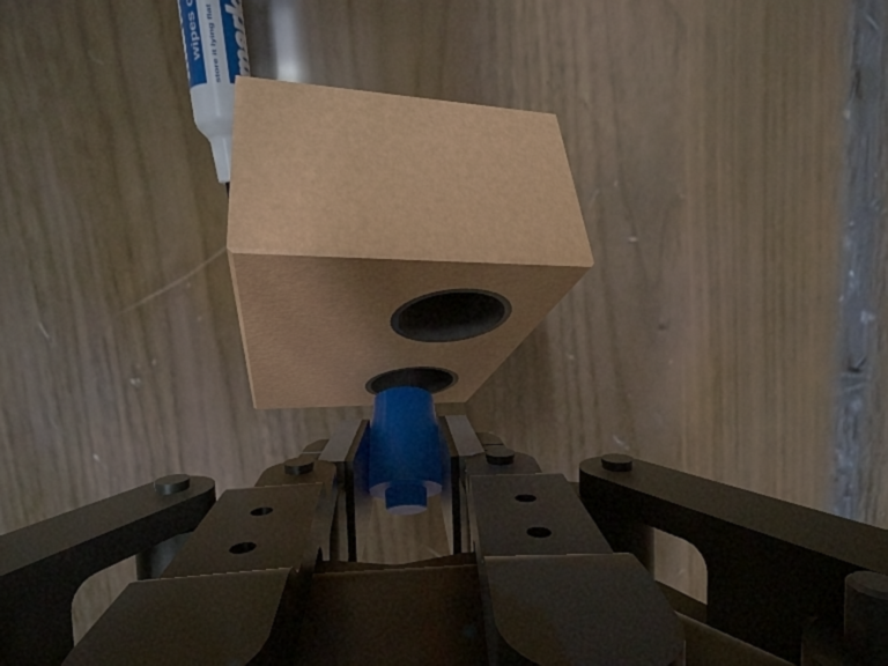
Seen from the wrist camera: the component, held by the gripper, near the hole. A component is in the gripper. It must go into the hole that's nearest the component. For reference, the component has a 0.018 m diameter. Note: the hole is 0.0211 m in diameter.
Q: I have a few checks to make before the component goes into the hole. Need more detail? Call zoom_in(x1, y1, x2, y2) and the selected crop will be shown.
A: zoom_in(320, 310, 550, 540)
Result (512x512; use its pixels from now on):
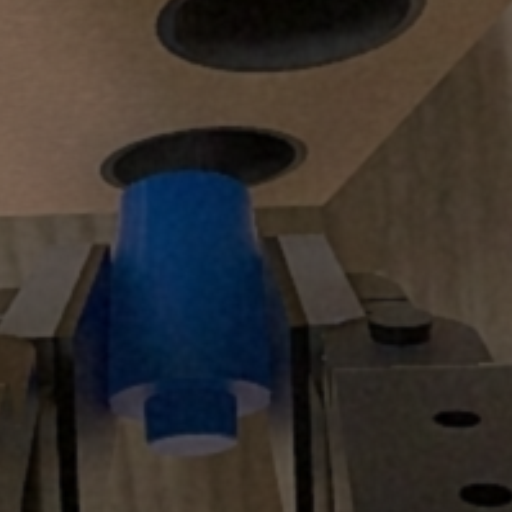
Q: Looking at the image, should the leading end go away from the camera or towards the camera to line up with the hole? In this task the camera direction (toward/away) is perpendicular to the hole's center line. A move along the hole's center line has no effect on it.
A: towards
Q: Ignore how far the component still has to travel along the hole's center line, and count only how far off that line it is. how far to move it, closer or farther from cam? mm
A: closer, 3.6 mm
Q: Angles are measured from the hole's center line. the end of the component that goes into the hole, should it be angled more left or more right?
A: left
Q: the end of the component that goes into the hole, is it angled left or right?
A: right
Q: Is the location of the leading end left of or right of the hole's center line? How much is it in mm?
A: left, 2.5 mm
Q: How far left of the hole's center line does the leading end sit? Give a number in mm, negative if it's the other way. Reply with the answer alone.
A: +2.5
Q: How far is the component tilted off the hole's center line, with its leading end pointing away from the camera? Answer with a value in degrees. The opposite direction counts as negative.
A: +7
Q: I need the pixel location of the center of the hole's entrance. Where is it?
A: x=204, y=163
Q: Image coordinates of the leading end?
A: x=185, y=197
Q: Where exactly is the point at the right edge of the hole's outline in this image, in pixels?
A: x=296, y=154
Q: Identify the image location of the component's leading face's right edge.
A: x=251, y=194
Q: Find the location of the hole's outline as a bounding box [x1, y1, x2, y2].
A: [111, 130, 295, 193]
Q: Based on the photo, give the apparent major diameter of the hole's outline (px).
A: 185 px
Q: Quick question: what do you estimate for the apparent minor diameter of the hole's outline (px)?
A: 60 px
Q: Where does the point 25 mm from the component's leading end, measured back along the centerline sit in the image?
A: x=191, y=414
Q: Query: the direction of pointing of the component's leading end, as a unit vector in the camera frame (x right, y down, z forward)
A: [-0.06, -0.85, 0.52]
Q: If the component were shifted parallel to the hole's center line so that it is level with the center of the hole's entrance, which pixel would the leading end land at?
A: x=183, y=175
